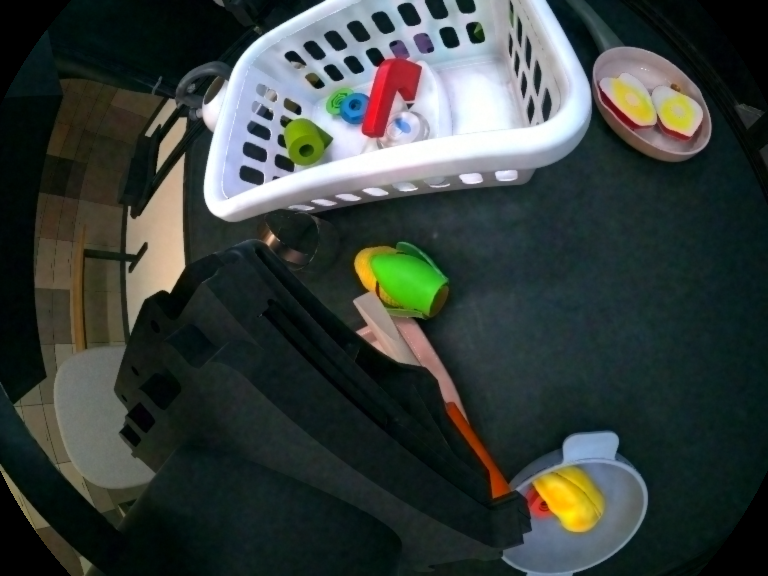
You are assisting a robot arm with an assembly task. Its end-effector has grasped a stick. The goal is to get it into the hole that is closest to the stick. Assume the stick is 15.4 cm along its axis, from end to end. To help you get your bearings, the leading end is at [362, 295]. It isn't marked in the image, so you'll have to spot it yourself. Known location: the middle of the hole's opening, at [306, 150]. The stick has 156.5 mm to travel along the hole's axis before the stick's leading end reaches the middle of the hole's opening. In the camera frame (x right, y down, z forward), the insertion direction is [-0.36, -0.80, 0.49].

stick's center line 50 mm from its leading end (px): [413, 373]
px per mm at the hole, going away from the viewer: 0.9
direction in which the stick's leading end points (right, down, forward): [-0.54, -0.83, 0.18]
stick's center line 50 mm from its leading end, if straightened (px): [397, 379]
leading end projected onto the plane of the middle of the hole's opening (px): [307, 152]
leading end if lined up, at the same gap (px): [361, 293]
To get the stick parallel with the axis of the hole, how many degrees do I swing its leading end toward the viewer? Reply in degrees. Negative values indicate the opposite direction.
-18.1
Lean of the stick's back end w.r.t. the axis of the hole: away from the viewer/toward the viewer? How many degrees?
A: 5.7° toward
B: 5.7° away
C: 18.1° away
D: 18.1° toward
C
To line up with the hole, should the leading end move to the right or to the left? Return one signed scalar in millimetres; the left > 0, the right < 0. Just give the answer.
0
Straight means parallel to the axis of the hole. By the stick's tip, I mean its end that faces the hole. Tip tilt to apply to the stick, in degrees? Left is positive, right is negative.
-10.1°
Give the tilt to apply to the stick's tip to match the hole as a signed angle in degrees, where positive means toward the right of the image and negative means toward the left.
+10.1°
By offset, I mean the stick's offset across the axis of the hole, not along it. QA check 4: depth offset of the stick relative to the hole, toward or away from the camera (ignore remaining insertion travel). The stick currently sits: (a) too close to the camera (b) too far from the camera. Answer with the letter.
b
